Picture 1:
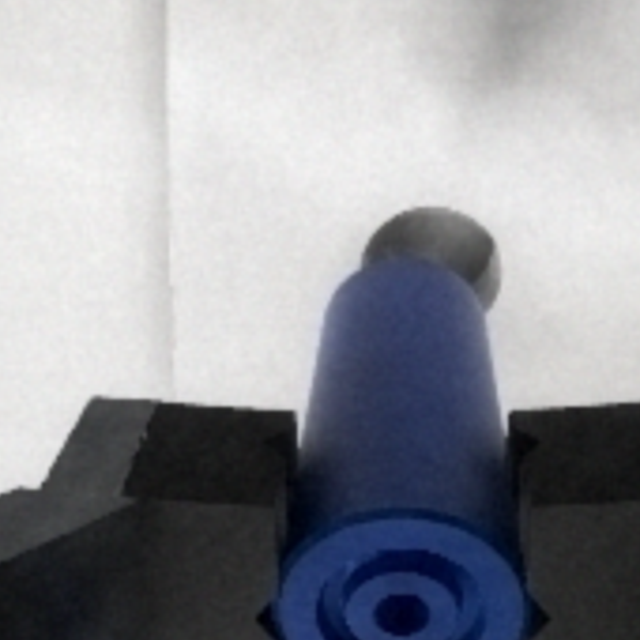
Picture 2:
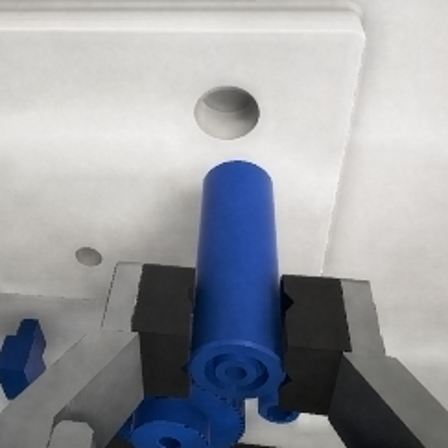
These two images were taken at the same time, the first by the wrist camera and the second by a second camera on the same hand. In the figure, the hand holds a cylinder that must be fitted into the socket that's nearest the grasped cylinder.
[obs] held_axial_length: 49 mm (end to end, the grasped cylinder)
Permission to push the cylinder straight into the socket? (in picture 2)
No. Move the cylinder 0.003 m left and 0.003 m towards the camera. Then slide it straight in.
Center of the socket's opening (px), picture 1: (431, 273)
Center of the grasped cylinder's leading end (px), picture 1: (404, 330)
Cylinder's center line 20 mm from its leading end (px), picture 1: (403, 418)
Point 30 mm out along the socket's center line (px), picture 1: (439, 368)
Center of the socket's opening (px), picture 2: (226, 114)
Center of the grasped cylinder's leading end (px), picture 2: (237, 187)
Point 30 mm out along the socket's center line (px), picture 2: (222, 187)
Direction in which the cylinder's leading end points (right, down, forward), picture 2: [0.16, -0.59, 0.79]
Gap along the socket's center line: 0.026 m
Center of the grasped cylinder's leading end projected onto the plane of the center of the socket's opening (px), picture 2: (238, 123)
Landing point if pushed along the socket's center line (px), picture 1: (403, 252)
